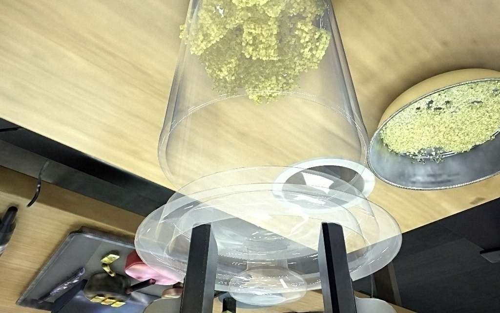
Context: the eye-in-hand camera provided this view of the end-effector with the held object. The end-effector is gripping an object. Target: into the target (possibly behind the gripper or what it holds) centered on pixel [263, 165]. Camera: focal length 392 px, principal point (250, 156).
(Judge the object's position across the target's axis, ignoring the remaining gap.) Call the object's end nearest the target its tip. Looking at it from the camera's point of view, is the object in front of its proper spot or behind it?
front

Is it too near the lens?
Yes

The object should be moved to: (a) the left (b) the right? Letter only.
a

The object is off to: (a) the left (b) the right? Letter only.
b

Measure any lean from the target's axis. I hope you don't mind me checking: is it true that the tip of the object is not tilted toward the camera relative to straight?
No

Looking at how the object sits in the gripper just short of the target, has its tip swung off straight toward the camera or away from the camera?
Its tip has swung 3° toward the camera.

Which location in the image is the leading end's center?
(266, 217)

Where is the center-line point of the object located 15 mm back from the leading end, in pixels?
(267, 256)

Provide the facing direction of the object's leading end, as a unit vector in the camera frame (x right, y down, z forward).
[0.00, -0.83, 0.56]

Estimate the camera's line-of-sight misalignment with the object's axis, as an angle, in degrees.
65

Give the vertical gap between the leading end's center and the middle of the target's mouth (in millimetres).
24.7

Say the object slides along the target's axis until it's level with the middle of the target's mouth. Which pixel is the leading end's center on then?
(264, 164)

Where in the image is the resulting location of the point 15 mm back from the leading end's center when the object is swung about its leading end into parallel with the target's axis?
(267, 256)

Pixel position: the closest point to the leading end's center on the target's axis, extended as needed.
(264, 219)
